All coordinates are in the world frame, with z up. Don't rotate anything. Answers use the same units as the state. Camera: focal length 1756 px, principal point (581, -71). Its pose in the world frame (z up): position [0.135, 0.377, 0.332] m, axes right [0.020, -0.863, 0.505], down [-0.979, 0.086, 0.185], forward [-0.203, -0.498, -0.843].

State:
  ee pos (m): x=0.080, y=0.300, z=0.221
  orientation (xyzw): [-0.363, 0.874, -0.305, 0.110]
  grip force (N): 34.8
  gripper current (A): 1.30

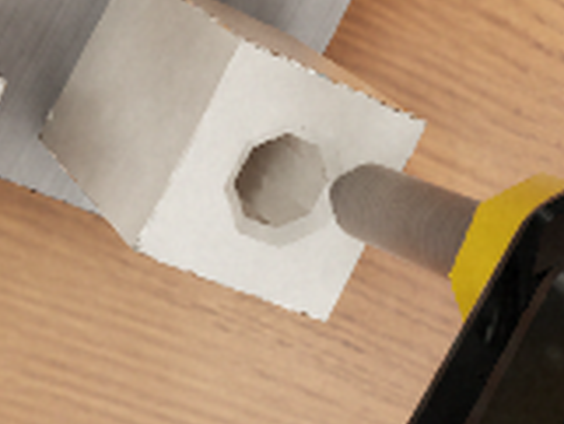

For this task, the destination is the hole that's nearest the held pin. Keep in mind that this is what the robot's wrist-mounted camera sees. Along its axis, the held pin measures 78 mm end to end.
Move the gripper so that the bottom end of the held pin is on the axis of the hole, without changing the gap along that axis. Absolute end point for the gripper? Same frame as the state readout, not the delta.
x=0.081, y=0.306, z=0.221
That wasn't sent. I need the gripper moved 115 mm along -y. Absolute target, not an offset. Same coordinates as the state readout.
x=0.080, y=0.185, z=0.221
